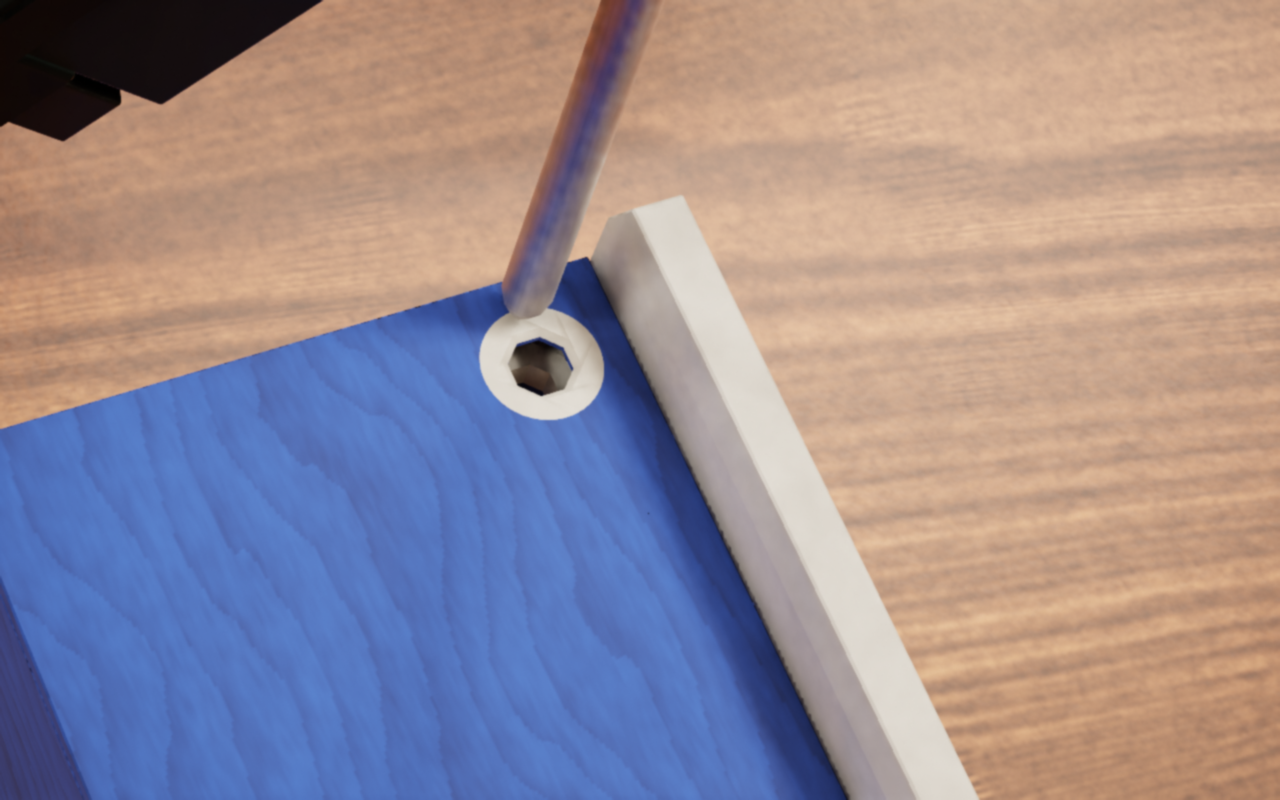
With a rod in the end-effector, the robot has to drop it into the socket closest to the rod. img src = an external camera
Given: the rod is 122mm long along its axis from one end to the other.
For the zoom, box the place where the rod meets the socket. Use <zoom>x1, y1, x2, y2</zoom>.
<zoom>360, 110, 650, 400</zoom>
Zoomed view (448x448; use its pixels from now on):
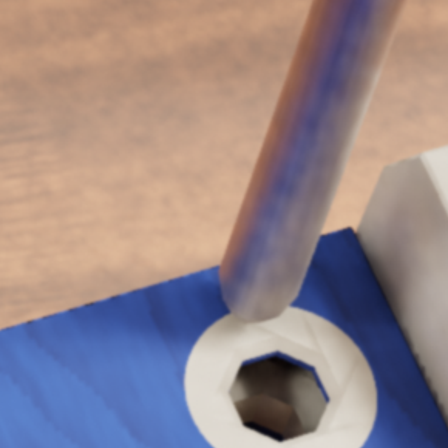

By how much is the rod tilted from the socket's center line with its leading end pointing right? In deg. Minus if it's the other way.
+1

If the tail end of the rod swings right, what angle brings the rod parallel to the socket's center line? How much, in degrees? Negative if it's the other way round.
+1

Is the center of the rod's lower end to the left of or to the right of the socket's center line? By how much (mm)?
Left, 5.6 mm

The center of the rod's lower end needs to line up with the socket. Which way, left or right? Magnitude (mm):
Right, 5.6 mm

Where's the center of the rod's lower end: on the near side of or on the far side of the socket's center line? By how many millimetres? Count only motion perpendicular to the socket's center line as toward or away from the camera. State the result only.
Far side, 5.9 mm

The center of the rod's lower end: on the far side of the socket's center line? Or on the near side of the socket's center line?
Far side

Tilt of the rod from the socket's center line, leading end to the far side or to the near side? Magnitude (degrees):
Far side, 1 deg
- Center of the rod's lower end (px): [248, 309]
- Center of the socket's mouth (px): [281, 391]
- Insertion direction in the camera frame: [-0.22, 0.45, 0.86]
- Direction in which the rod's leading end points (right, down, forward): [-0.20, 0.45, 0.87]
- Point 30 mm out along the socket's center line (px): [348, 233]
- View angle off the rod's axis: 30 deg
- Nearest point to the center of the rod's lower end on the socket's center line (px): [284, 384]
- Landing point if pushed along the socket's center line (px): [245, 316]
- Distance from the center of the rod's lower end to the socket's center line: 8.1 mm
